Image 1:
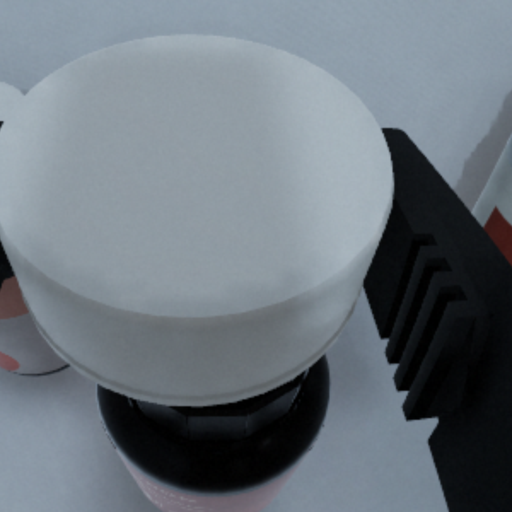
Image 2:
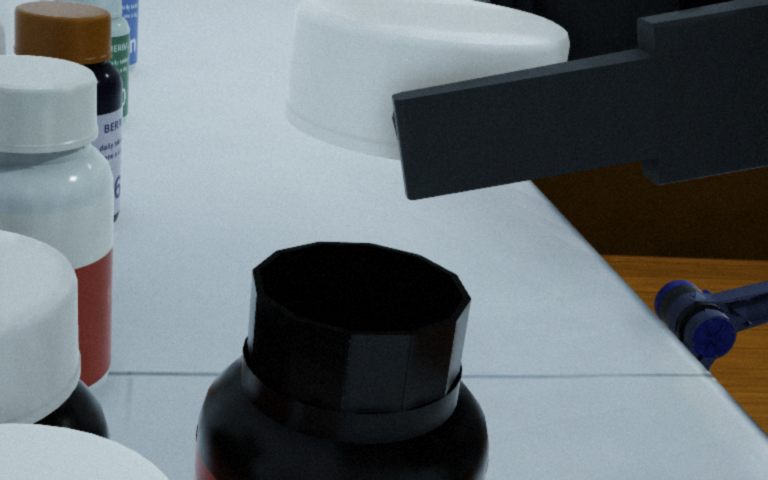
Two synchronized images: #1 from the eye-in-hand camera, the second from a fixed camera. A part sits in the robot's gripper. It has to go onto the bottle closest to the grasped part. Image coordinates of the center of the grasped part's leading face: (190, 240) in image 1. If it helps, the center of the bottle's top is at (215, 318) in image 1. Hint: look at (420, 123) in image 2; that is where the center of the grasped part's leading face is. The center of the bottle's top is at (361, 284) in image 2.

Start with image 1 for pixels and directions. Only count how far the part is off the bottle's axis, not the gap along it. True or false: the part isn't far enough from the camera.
True

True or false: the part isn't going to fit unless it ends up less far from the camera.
False
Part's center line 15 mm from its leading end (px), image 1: (190, 161)
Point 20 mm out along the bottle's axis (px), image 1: (217, 260)
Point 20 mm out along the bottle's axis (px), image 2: (372, 185)
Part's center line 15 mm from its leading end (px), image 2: (430, 38)
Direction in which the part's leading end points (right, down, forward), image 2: [-0.11, 0.93, 0.36]
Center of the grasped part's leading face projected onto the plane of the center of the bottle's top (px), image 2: (397, 294)
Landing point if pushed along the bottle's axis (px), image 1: (194, 346)

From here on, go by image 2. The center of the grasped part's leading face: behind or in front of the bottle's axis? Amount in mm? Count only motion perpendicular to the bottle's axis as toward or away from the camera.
In front, 2.5 mm

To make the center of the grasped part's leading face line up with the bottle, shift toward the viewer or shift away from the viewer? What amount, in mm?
Away, 2.5 mm

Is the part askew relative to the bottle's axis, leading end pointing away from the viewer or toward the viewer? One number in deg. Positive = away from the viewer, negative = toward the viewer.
-1
